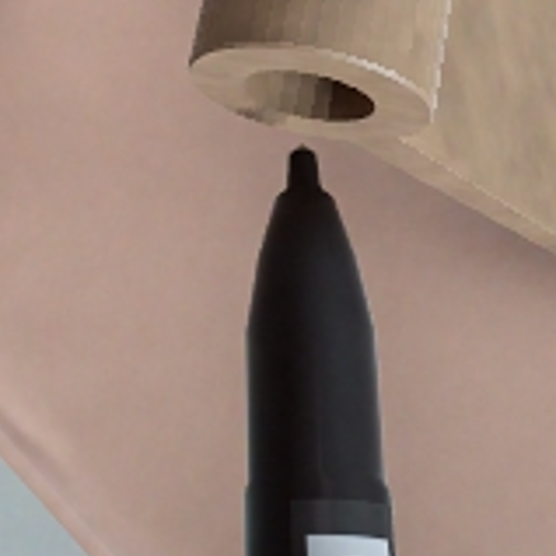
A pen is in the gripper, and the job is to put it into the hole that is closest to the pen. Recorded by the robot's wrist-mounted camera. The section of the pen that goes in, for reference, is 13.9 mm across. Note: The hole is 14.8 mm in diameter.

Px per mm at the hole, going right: 9.1
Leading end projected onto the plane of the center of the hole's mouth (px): [306, 116]
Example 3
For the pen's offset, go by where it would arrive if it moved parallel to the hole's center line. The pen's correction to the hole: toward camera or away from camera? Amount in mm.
Toward camera, 7 mm.
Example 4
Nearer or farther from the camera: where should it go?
nearer
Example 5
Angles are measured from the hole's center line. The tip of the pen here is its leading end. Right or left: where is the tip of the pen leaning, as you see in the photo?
left
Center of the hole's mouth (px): [308, 96]
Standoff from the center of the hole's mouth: 3 mm
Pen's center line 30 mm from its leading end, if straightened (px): [252, 410]
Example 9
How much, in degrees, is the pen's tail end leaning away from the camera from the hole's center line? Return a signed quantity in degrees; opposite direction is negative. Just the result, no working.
-4
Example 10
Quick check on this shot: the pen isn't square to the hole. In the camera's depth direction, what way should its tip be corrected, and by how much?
Toward the camera, 4°
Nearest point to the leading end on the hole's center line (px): [303, 124]
